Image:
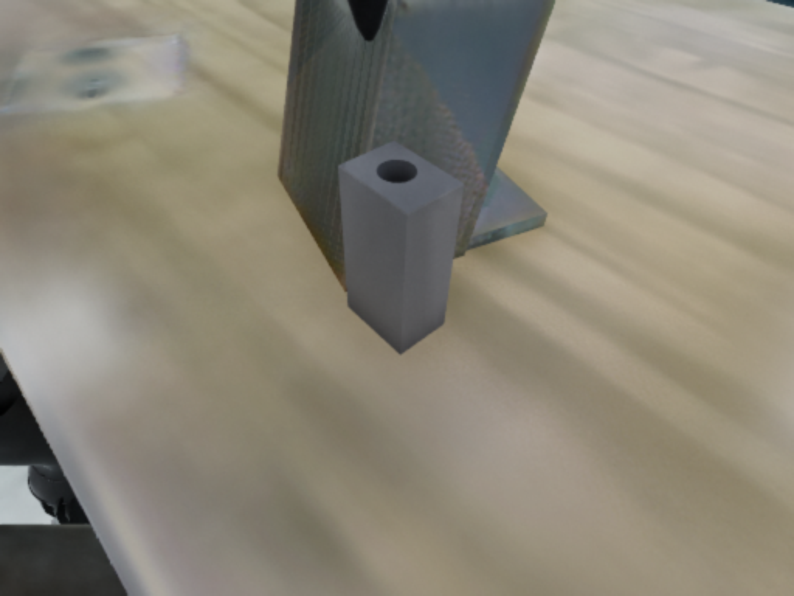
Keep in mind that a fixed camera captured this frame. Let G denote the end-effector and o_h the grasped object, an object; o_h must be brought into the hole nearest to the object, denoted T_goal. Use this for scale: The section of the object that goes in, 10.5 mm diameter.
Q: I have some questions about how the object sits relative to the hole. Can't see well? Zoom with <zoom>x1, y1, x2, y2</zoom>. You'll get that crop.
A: <zoom>260, 0, 570, 310</zoom>
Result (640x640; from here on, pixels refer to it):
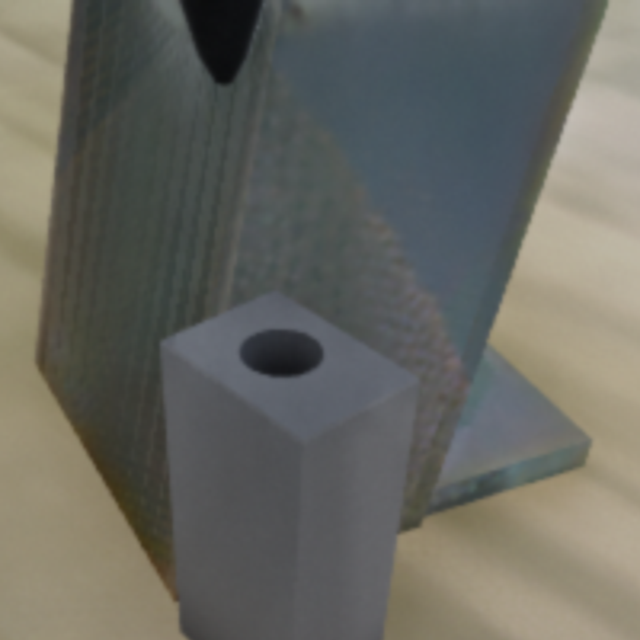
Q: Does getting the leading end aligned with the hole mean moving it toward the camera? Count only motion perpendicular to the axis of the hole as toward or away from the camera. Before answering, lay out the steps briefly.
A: Leading end at [223, 80], hole at [281, 352]
Gap along the axis ≈ 33.9 mm
Pushed straight in, it lands at [227, 340]
Its miss has a component of 11.7 px away from the camera
Scale that way ≈ 4.1 px/mm
Offset = 11.7 / 4.1 = 2.9 mm
So: Yes
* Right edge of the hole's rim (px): [324, 353]
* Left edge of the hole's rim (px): [239, 352]
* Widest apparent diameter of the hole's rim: 84 px
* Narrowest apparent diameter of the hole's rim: 47 px
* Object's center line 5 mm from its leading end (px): [222, 33]
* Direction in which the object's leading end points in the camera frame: [-0.02, 0.67, 0.74]
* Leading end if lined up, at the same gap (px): [289, 92]
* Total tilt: 1°
